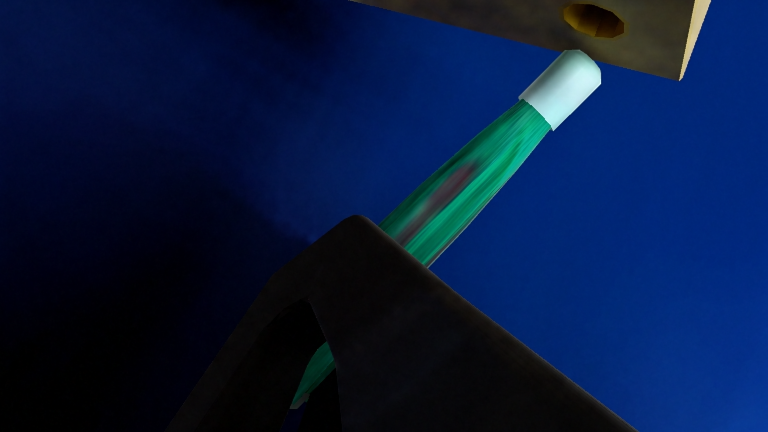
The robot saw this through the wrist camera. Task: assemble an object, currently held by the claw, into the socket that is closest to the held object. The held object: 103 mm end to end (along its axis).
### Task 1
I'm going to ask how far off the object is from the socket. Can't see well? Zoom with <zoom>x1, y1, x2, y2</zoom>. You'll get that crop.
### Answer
<zoom>330, 0, 700, 370</zoom>
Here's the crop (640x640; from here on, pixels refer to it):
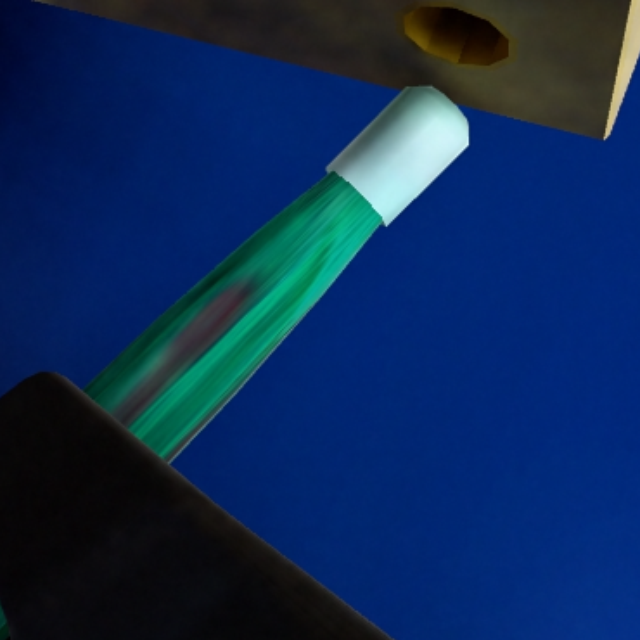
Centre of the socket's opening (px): [455, 36]
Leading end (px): [449, 104]
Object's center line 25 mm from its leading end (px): [172, 378]
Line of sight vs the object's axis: 77°
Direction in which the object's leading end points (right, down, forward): [0.70, -0.70, -0.10]
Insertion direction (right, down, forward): [0.38, -0.91, 0.14]
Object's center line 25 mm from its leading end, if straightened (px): [308, 463]
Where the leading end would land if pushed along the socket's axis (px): [459, 77]
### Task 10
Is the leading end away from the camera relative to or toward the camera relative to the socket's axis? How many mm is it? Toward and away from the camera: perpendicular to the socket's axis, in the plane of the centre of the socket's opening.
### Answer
Away, 5 mm
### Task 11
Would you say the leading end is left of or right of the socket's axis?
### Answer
Right
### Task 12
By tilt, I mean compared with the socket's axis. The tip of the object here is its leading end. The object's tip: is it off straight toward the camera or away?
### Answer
Toward, by 10°.
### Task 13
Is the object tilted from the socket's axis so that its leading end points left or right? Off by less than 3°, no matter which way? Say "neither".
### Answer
Right
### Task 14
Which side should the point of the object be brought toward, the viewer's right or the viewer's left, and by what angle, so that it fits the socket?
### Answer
The viewer's left, 24°
